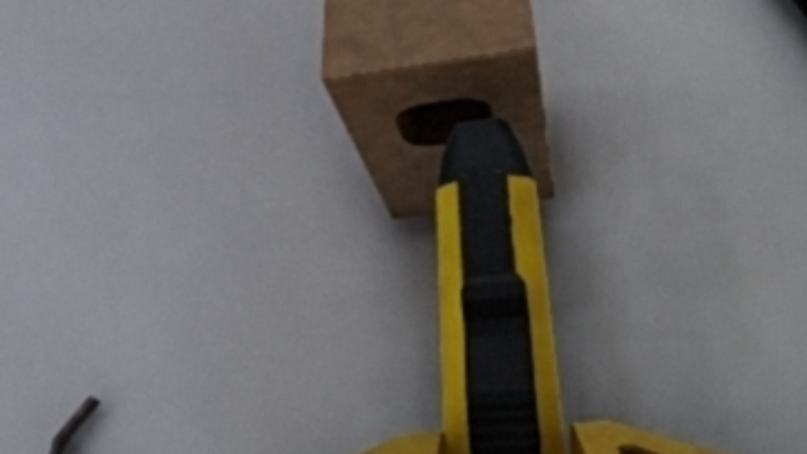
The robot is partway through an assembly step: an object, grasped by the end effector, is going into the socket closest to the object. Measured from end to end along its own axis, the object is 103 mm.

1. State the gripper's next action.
Swing the object's tail end 5° closer to the camera, pivoting on its leading end. Shift the object 5.6 mm left and 6.5 mm farther from the camera. Then slide it straight in.
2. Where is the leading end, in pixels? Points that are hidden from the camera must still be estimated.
(482, 131)
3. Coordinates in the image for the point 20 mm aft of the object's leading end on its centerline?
(491, 256)
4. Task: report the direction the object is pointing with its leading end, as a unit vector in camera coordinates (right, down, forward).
[-0.05, -0.90, 0.43]
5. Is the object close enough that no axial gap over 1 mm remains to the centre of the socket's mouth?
no
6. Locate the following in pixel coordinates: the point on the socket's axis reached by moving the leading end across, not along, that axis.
(447, 158)
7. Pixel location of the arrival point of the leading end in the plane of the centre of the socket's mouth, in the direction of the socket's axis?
(479, 95)
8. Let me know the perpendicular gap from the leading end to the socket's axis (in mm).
8.6
